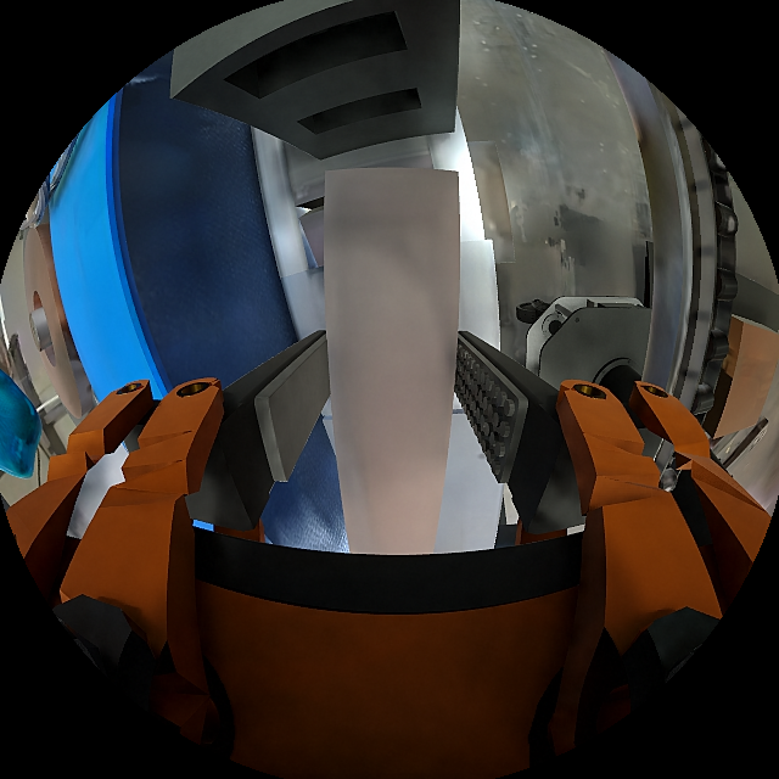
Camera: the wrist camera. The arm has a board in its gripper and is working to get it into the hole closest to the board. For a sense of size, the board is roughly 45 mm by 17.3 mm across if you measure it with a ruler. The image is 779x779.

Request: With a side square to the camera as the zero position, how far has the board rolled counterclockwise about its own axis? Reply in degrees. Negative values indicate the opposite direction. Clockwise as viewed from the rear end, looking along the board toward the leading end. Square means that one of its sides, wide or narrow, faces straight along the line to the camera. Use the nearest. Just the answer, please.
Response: 0
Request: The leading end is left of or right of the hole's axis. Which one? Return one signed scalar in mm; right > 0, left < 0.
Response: 6
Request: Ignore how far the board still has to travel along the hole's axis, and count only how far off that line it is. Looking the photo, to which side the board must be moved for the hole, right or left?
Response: Left
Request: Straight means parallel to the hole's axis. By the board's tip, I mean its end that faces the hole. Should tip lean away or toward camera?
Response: toward
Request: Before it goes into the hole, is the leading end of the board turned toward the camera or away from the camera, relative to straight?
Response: away
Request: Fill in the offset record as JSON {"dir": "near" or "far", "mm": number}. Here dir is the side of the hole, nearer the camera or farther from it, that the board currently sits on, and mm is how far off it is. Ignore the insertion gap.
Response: {"dir": "near", "mm": 2}
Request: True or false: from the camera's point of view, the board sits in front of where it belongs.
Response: True
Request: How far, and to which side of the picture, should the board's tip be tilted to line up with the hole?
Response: 9° to the left
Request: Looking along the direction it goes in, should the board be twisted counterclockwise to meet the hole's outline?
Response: Yes.
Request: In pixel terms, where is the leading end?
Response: (391, 176)
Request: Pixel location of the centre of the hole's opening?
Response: (360, 110)
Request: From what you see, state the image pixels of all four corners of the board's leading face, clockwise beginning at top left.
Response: (325, 170), (458, 171), (448, 187), (334, 187)
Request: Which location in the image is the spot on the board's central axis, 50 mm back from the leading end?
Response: (392, 306)
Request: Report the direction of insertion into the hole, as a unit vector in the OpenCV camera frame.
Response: [-0.17, -0.87, -0.46]
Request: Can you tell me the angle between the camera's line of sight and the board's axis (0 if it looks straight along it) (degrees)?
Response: 66°
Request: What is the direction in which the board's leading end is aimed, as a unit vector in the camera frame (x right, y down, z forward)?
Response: [0.00, -0.94, -0.34]
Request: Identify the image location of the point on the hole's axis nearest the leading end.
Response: (375, 181)
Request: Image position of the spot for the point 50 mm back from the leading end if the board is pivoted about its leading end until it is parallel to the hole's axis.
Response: (413, 303)
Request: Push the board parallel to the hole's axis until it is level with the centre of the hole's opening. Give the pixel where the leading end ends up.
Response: (376, 105)
